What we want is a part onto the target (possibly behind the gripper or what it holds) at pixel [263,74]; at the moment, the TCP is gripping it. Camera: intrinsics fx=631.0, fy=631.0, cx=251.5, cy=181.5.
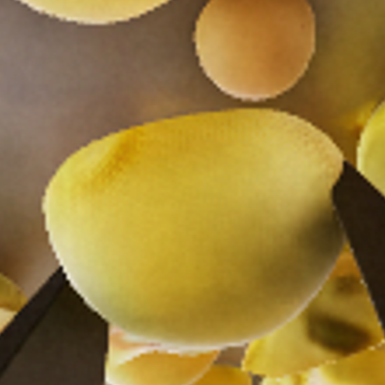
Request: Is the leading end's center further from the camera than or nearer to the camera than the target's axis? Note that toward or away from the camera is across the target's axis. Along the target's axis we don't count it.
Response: Further

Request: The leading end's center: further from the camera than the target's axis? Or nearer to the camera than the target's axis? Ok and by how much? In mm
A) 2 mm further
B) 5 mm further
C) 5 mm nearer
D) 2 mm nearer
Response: B
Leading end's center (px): x=199, y=201
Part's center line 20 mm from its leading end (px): x=208, y=283
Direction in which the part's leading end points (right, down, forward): [-0.14, -0.79, 0.60]
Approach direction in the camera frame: [-0.13, -0.79, 0.60]
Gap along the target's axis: 31 mm
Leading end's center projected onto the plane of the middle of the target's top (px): x=190, y=100
